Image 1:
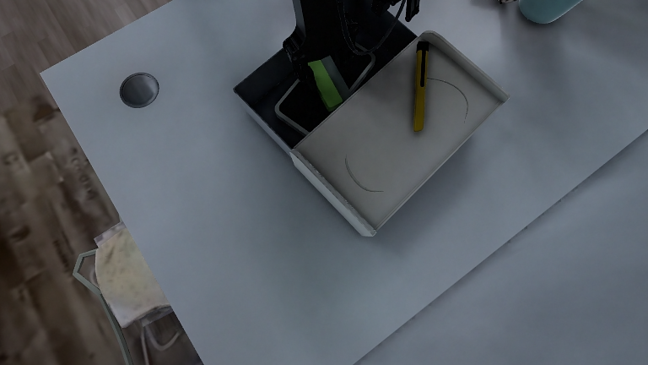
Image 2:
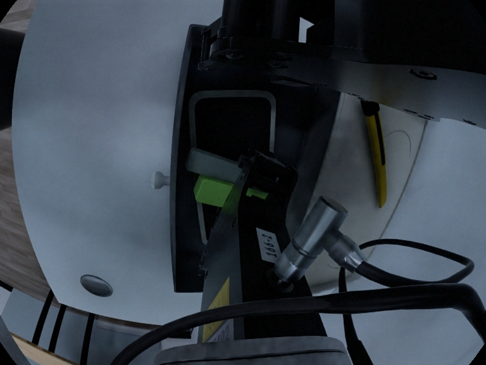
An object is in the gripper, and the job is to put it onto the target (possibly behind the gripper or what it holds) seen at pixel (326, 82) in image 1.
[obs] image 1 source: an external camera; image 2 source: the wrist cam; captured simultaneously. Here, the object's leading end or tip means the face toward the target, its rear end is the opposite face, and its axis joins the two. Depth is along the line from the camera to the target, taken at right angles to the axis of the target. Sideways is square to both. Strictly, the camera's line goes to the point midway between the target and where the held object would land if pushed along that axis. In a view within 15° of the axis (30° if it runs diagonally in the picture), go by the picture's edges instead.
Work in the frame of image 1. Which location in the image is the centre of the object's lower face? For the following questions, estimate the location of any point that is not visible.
(326, 80)

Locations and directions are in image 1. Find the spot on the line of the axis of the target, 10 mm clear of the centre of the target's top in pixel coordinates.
(326, 78)

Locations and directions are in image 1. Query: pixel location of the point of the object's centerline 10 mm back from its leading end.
(326, 77)

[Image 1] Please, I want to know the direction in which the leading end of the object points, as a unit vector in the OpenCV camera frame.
[-0.05, 0.10, 0.99]

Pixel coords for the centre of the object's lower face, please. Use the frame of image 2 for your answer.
(237, 183)

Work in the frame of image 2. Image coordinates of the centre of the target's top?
(234, 179)

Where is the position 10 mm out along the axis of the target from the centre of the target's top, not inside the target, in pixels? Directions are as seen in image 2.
(237, 184)

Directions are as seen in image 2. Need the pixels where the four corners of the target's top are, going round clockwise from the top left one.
(187, 91), (277, 90), (267, 238), (203, 248)

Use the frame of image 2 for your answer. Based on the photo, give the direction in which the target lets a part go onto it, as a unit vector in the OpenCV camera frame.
[-0.24, -0.42, 0.87]

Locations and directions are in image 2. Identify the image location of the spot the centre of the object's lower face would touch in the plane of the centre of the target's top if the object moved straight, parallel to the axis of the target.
(235, 180)

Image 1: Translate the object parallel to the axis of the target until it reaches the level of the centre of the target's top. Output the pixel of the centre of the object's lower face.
(326, 83)

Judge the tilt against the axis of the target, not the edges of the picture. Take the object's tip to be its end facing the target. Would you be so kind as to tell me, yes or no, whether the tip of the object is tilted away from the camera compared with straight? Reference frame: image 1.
Yes

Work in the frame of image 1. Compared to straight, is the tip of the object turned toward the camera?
No

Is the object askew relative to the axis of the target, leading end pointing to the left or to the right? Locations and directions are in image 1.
Left
